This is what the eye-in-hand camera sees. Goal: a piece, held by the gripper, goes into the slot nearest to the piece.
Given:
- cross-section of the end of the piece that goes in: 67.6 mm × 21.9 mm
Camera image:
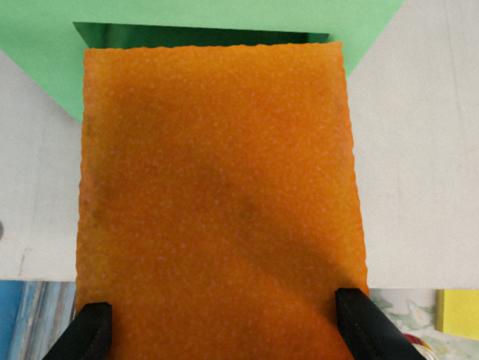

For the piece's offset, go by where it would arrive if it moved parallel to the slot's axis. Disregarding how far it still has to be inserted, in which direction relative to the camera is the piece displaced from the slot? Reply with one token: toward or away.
toward
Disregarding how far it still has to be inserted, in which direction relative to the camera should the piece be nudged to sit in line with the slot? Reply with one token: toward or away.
away
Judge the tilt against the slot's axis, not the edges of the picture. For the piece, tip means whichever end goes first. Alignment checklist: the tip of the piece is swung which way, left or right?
left
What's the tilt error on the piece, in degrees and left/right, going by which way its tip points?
5° left
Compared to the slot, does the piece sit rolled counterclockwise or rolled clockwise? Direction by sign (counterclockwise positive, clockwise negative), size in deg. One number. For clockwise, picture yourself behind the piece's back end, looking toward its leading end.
0
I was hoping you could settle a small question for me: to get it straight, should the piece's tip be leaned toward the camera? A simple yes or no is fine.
No
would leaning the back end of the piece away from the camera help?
no
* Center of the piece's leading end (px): (214, 60)
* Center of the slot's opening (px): (202, 49)
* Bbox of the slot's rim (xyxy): [71, 21, 330, 72]
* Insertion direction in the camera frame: [0.04, -0.97, 0.25]
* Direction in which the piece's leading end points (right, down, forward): [-0.04, -0.99, 0.16]
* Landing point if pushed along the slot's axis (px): (214, 47)
